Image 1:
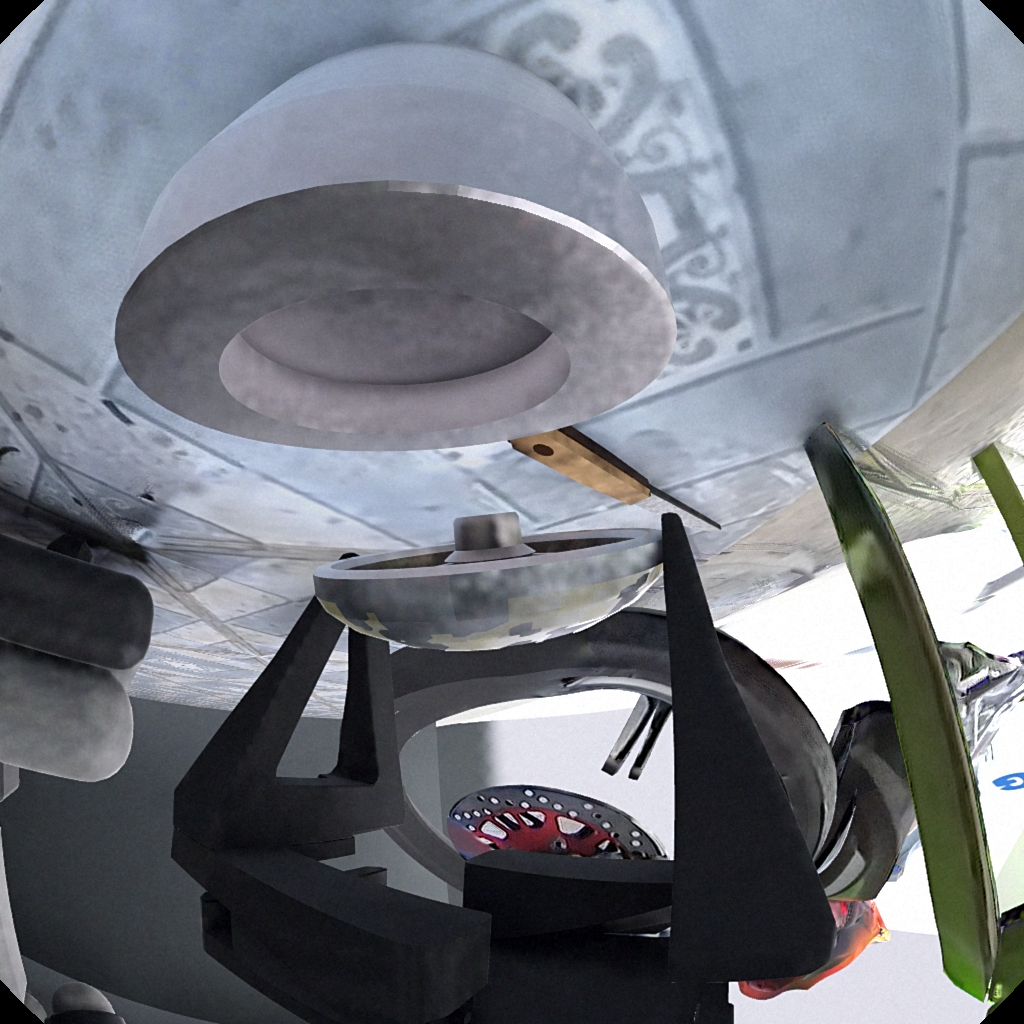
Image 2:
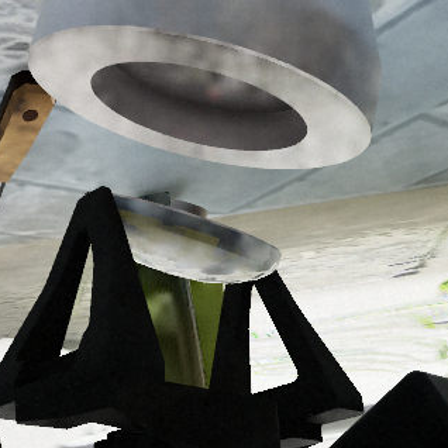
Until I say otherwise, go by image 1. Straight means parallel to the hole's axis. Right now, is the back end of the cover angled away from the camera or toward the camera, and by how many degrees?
Away from the camera, 6 degrees
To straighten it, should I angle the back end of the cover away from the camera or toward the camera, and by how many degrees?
Toward the camera, 6 degrees
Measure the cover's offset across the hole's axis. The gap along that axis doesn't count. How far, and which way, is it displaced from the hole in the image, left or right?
19 mm right
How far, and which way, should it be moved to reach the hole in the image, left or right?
19 mm left
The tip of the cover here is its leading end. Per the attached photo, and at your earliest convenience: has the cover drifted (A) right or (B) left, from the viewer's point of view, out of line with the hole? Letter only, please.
A
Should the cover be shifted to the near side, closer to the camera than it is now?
Yes
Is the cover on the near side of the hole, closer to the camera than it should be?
No
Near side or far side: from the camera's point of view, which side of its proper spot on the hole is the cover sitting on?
Far side
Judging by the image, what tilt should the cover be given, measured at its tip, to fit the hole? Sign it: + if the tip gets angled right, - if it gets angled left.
4°
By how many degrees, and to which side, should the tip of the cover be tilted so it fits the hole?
4° to the right
